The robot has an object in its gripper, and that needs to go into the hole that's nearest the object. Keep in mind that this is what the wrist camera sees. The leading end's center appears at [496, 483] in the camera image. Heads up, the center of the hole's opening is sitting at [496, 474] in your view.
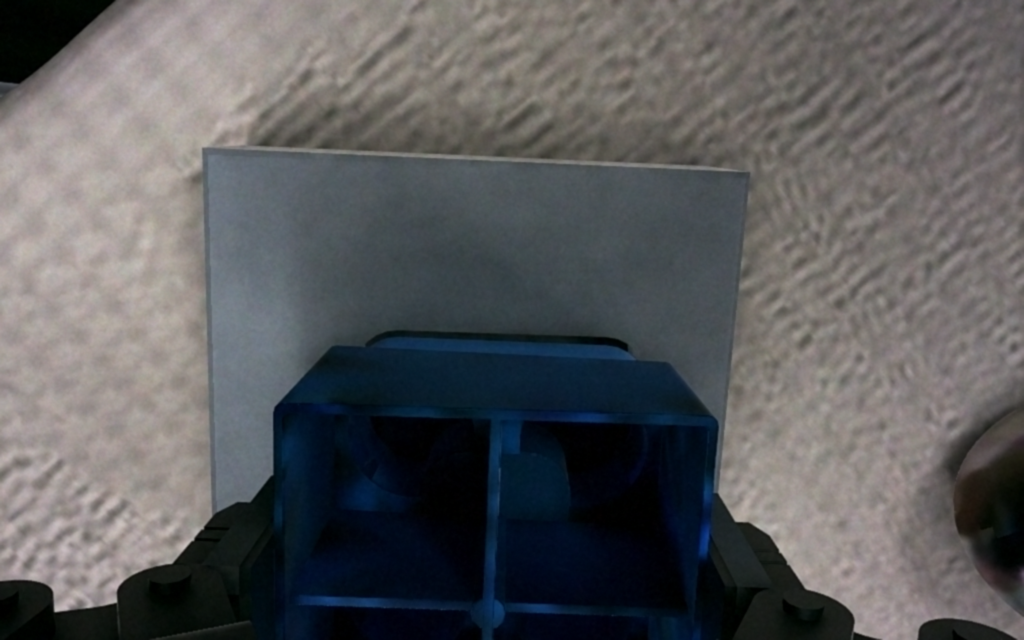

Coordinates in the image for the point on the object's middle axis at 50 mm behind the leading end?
[489, 597]
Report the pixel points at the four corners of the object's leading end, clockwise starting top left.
[356, 334], [648, 346], [629, 623], [353, 612]
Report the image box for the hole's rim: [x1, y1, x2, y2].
[352, 328, 647, 607]
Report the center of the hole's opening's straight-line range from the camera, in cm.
19.0 cm
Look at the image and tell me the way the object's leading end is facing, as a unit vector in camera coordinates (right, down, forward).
[0.01, -0.17, 0.99]
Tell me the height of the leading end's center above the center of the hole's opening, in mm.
3.9 mm
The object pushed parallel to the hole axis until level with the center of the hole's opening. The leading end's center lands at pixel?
[496, 475]
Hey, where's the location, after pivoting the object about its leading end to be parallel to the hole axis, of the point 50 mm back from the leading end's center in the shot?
[508, 610]
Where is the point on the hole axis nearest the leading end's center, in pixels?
[497, 481]
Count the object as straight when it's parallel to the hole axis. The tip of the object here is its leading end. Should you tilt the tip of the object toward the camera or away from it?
toward
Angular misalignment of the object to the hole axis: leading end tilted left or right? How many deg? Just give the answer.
right, 3°
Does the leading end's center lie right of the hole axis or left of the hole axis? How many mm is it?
left, 0.1 mm
